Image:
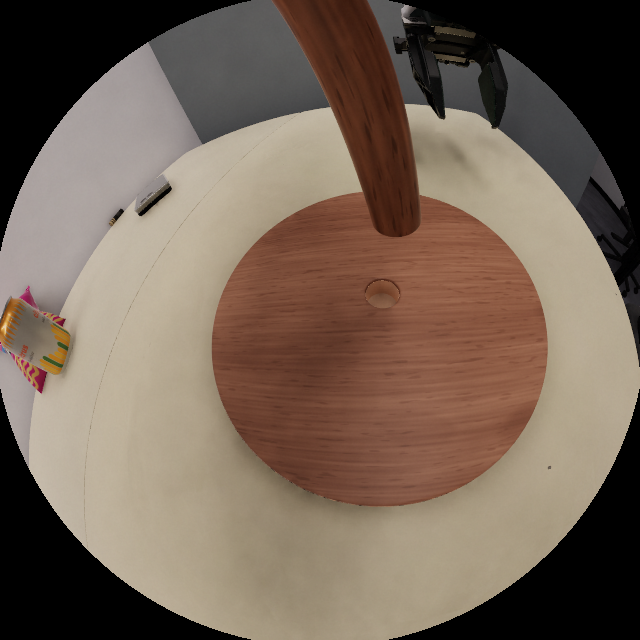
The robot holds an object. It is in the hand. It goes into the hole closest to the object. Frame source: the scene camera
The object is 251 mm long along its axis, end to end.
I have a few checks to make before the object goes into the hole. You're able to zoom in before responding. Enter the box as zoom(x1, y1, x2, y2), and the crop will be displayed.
zoom(220, 120, 510, 410)
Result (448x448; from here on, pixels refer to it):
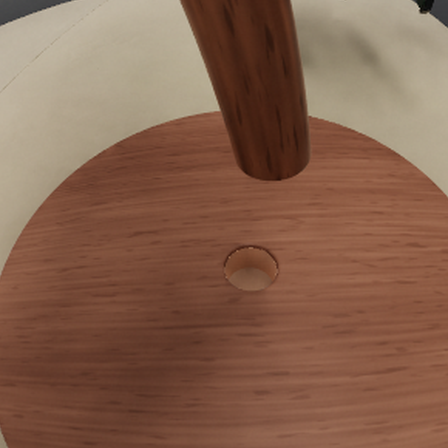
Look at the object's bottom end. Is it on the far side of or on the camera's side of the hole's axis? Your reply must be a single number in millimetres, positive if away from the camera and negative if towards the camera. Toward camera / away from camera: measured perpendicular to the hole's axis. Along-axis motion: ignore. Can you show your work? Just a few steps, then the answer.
Leading end at (273,156), hole at (250,266)
Gap along the axis ≈ 35.0 mm
Pushed straight in, it lands at (265,276)
Its miss has a component of 8.7 px towards the camera
Scale that way ≈ 3.54 px/mm
Offset = 8.7 / 3.54 = 2.5 mm
Final answer: -2.5
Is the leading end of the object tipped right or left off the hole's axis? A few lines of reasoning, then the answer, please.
Leading end at (273,156)
20 mm back along its center line: (247,39)
If it were straight, that would be at (271,34)
The difference has a component of 24.7 px left
At about 8.35 px/mm, that's 24.7 / 8.35 = 3.0 mm
Its upper end leans asin(3.0 / 20) = 9° that way, so its leading end points right
Final answer: Right
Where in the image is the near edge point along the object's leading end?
(274,183)
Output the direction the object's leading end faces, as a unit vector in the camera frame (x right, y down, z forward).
[0.37, 0.40, 0.84]
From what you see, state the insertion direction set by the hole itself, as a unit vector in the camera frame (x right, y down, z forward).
[0.22, 0.45, 0.86]
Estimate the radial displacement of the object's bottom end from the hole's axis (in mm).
4.4 mm
